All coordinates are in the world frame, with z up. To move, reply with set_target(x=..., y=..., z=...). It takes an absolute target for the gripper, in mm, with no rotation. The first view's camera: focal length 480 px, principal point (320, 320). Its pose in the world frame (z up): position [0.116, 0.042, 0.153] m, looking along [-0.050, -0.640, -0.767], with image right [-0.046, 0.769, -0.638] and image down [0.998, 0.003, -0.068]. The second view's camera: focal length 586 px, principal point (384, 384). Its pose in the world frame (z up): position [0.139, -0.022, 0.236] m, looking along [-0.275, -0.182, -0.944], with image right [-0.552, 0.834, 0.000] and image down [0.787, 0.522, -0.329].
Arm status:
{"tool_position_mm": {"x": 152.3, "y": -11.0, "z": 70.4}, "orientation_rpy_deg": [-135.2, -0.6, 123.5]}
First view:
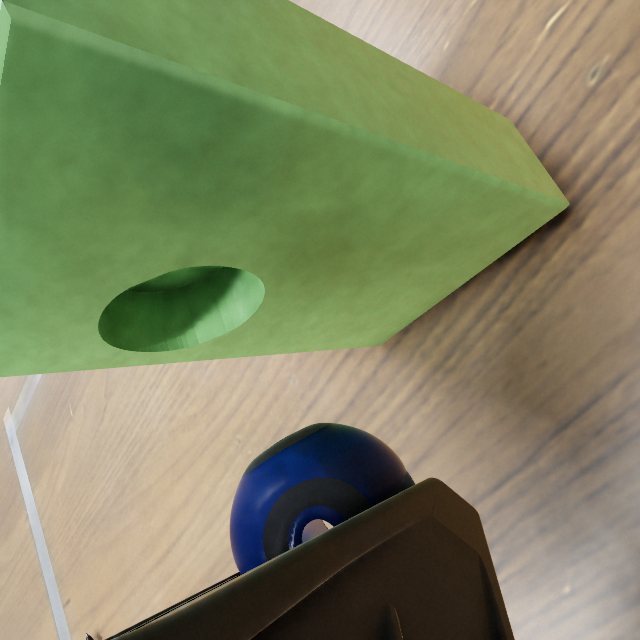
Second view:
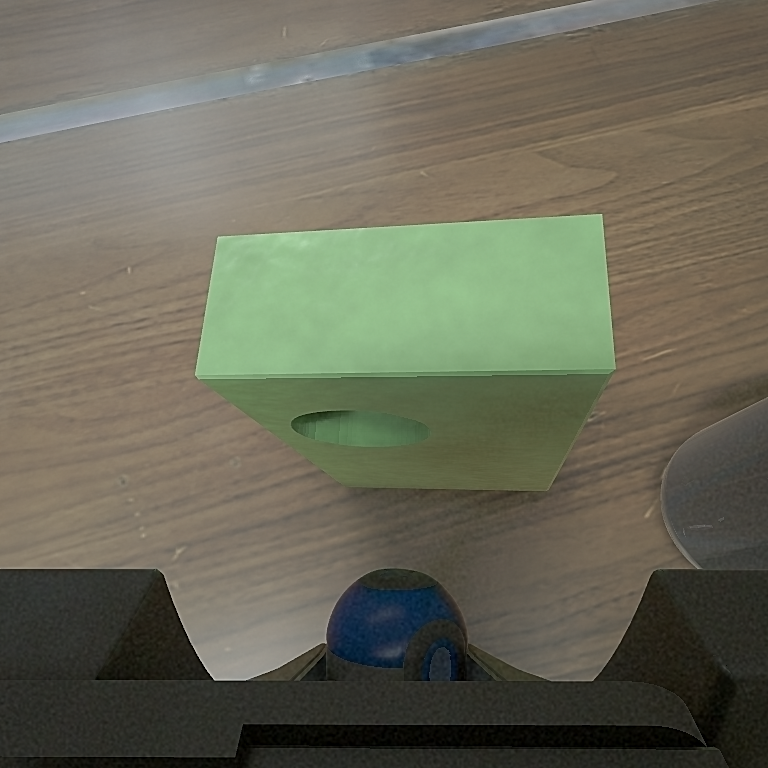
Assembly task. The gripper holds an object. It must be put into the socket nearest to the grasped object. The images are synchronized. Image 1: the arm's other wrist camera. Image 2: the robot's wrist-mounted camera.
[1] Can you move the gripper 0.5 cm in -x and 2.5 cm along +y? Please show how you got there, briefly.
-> Now at {"x": 152.3, "y": -11.0, "z": 70.4}
Move by {"x": -5.0, "y": 25.0, "z": 0.0}
x: 152.3 - 5.0 = 147.3
y: -11.0 + 25.0 = 14.0
z: 70.4 + 0.0 = 70.4
Answer: set_target(x=147.3, y=14.0, z=70.4)
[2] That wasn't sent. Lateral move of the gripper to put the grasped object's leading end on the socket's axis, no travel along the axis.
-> set_target(x=157.9, y=-20.5, z=74.2)
